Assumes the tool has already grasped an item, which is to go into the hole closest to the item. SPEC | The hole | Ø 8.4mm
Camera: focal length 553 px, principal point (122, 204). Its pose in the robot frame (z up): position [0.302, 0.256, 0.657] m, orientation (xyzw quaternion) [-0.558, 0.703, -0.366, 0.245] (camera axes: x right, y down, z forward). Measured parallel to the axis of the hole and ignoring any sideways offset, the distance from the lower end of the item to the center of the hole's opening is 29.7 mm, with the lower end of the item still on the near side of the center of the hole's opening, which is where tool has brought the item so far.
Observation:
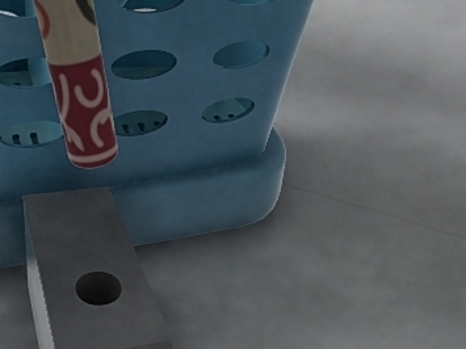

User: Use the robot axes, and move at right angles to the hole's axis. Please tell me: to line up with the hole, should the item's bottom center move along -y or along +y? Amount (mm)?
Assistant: -y, 2 mm
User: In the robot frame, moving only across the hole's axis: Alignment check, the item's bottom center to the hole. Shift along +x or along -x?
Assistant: +x
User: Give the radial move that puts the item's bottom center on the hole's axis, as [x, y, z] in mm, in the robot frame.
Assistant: [2.2, -2.2, 0.0]
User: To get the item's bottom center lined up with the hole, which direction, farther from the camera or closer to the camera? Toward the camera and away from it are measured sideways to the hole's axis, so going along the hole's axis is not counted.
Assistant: Farther
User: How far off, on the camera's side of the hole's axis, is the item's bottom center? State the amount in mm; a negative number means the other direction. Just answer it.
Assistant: 3
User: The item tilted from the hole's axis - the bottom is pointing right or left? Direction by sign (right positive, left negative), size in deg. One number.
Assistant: 12
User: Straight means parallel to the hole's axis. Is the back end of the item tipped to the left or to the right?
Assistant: left
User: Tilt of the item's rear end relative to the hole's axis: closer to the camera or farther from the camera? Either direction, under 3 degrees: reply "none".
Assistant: Farther
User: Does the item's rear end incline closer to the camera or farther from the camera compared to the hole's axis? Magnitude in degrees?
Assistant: Farther, 6 degrees
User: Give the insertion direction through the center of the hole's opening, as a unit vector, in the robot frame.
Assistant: [0.00, 0.00, -1.00]
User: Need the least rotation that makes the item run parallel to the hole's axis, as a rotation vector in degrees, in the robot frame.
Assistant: [10, -9, 0]
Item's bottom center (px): (94, 159)
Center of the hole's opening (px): (98, 287)
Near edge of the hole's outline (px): (97, 305)
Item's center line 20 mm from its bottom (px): (67, 20)
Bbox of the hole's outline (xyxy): [75, 271, 121, 305]
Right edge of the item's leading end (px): (119, 156)
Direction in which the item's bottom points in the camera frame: [0.15, 0.84, 0.53]
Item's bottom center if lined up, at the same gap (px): (106, 150)
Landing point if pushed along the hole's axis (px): (89, 298)
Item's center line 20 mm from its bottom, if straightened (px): (100, 24)
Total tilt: 13 degrees
